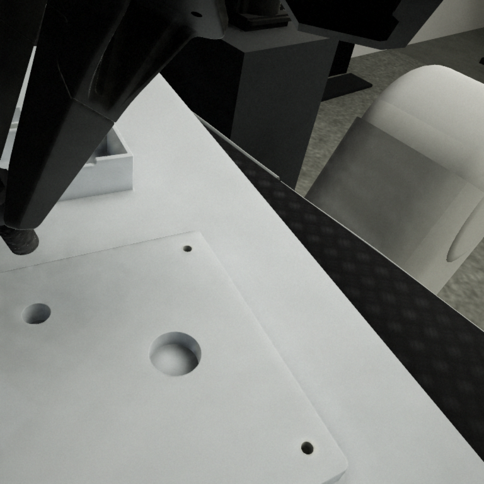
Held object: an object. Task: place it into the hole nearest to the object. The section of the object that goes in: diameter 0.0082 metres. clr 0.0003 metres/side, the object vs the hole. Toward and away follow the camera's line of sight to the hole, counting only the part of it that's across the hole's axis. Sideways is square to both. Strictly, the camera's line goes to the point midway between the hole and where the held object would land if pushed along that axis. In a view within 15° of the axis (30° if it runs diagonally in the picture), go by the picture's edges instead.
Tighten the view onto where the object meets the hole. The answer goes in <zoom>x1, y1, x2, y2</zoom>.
<zoom>0, 180, 200, 380</zoom>
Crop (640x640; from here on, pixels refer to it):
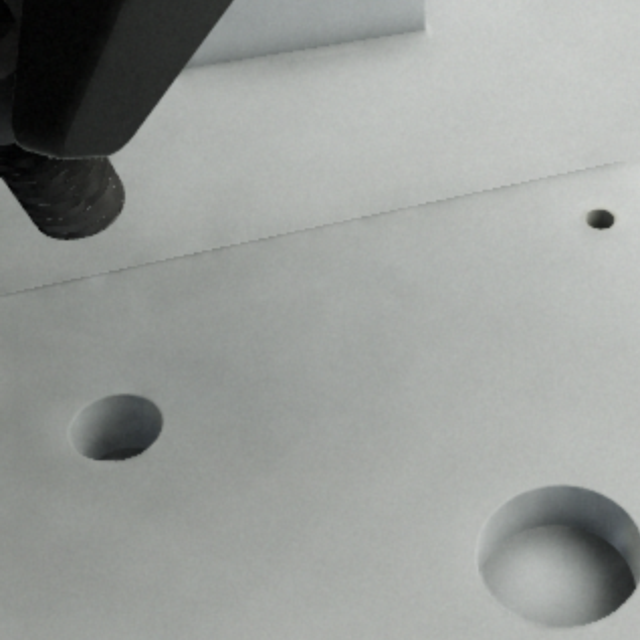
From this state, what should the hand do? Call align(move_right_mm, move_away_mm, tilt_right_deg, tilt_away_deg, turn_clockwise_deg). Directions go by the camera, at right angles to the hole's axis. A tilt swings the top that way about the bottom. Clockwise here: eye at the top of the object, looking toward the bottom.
align(-0.8, -0.4, 11, 15, 0)
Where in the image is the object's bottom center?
(79, 204)
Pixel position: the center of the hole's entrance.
(116, 426)
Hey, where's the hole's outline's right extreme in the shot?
(160, 416)
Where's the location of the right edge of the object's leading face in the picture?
(126, 191)
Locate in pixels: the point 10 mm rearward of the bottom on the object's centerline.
(42, 146)
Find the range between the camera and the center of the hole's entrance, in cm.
17.4 cm
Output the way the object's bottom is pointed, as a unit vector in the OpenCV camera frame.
[-0.09, 0.50, 0.86]
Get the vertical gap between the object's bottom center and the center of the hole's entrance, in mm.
31.7
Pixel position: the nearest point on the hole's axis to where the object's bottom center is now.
(71, 208)
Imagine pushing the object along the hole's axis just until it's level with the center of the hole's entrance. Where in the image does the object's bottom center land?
(123, 421)
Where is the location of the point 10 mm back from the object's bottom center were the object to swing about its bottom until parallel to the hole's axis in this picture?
(62, 120)
